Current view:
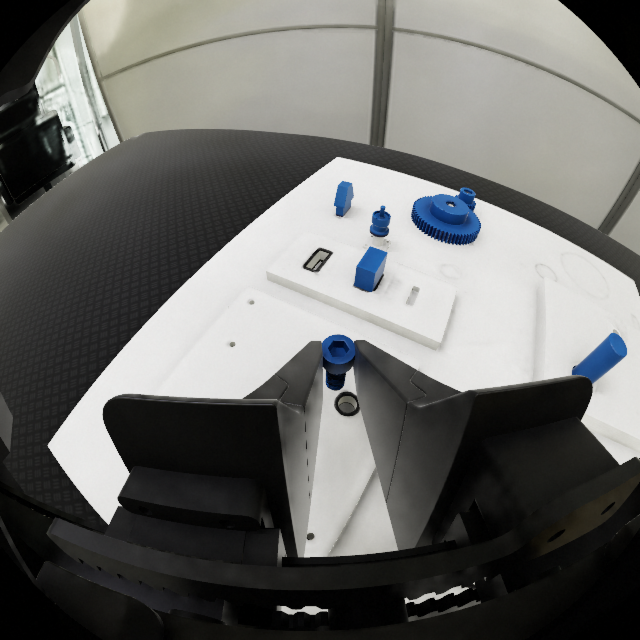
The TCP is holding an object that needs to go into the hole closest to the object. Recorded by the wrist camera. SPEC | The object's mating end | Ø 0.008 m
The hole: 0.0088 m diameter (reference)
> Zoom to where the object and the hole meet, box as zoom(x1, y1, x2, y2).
zoom(280, 330, 380, 430)
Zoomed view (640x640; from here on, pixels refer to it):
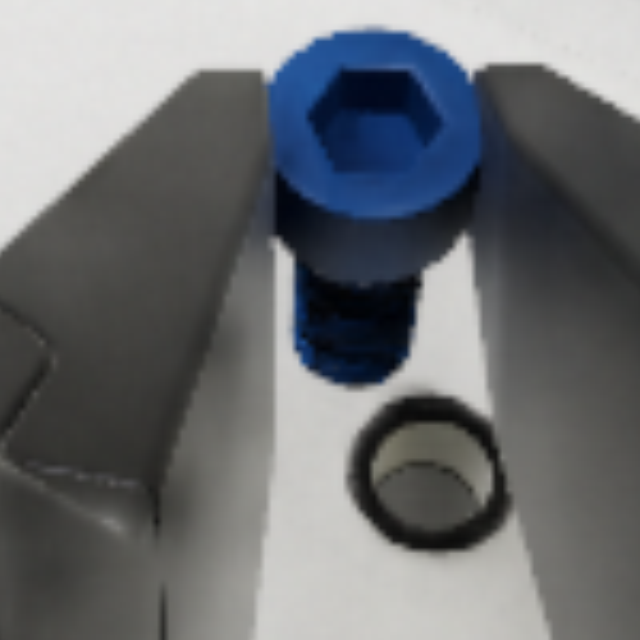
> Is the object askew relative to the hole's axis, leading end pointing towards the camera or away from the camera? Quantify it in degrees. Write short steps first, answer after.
Leading end at [351, 337]
20 mm back along its center line: [367, 190]
If it were straight, that would be at [368, 187]
The difference has a component of 2.5 px towards the camera
At about 14.91 px/mm, that's 2.5 / 14.91 = 0.2 mm
Its rear end leans asin(0.2 / 20) = 1° that way, so its leading end points away from the camera
=> 1° away
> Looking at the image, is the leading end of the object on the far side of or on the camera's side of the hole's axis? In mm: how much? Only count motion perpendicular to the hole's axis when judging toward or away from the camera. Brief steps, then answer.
Leading end at [351, 337], hole at [432, 473]
Gap along the axis ≈ 15.0 mm
Pushed straight in, it lands at [342, 424]
Its miss has a component of 33.5 px away from the camera
Scale that way ≈ 12.53 px/mm
Offset = 33.5 / 12.53 = 2.7 mm
=> 2.7 mm to the far side
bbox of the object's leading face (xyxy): [291, 283, 412, 392]
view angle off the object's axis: 25°
